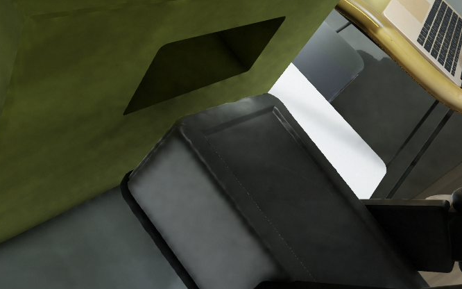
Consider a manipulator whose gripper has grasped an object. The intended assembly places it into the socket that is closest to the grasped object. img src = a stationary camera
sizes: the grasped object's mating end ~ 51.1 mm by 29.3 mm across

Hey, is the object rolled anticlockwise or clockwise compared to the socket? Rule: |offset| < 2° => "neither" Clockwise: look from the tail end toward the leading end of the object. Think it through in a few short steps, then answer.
Across its leading end, its midline runs from [175, 154] to [226, 99]
Matched to the socket, that would run from [182, 151] to [219, 101]
So it's rolled about 12° clockwise
Answer: Clockwise
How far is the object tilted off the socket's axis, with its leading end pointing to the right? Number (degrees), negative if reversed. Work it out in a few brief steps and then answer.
Leading end at [200, 128]
50 mm back along its center line: [299, 257]
If it were straight, that would be at [301, 255]
The difference has a component of 2.2 px to the left
At about 3.53 px/mm, that's 2.2 / 3.53 = 0.6 mm
Its tail end leans asin(0.6 / 50) = 1° that way, so its leading end points to the right
Answer: 1
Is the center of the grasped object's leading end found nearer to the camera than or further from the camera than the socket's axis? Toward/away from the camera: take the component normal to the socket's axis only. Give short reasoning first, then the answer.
Leading end at [200, 128], socket at [212, 61]
Gap along the axis ≈ 12.5 mm
Pushed straight in, it lands at [176, 98]
Its miss has a component of 8.9 px further from the camera
Scale that way ≈ 1.19 px/mm
Offset = 8.9 / 1.19 = 7.5 mm
Answer: Further
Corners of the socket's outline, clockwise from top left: [157, 45], [288, 15], [248, 71], [121, 116]
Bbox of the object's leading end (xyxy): [118, 88, 266, 177]
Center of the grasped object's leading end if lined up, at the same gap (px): [237, 91]
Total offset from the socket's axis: 17.4 mm
